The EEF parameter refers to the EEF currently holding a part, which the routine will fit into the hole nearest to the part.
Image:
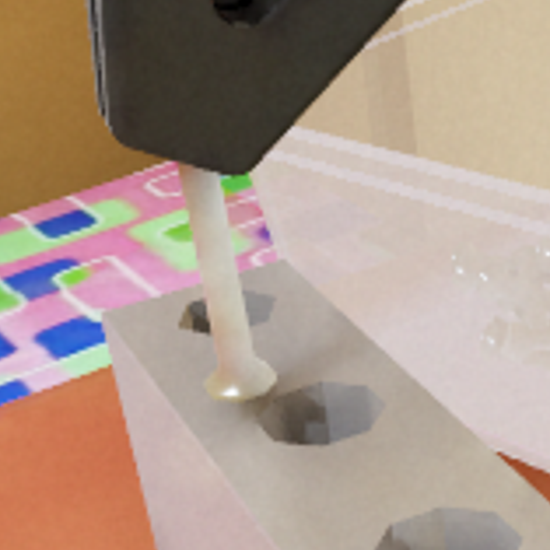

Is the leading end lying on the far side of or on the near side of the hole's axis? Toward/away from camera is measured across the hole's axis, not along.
far side
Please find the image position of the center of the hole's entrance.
[321, 413]
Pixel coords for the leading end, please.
[242, 391]
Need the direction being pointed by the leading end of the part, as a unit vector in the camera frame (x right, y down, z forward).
[0.14, 0.82, 0.56]
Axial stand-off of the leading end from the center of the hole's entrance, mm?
2 mm
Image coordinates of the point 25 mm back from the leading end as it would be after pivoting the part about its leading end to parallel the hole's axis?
[201, 174]
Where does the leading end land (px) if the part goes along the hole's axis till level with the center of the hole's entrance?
[245, 406]
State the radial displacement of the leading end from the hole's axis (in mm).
9 mm
